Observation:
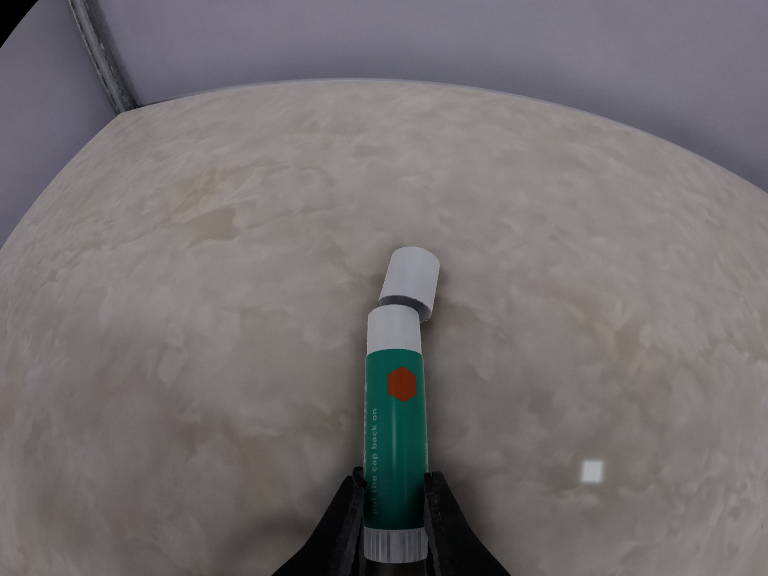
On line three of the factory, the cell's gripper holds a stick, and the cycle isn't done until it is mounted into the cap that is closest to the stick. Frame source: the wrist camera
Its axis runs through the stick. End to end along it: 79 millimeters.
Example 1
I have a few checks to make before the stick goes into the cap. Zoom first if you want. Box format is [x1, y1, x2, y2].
[230, 240, 480, 490]
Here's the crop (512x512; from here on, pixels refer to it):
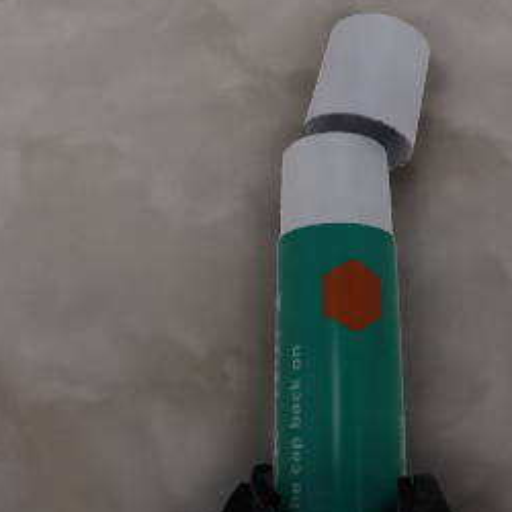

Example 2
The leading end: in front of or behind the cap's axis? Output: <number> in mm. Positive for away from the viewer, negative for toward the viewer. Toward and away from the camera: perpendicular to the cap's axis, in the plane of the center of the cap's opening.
0.5

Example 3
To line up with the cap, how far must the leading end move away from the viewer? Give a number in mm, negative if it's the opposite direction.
-0.5

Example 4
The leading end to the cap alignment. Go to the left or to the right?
right

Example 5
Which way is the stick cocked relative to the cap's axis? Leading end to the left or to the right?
left

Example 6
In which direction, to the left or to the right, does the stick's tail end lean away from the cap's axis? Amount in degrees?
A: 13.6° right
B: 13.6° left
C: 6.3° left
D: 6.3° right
A
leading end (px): (334, 156)
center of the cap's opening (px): (357, 143)
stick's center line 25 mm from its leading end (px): (337, 298)
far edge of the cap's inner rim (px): (350, 166)
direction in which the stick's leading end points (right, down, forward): [0.00, -0.84, 0.54]
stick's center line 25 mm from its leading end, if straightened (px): (299, 294)
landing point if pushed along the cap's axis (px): (339, 140)
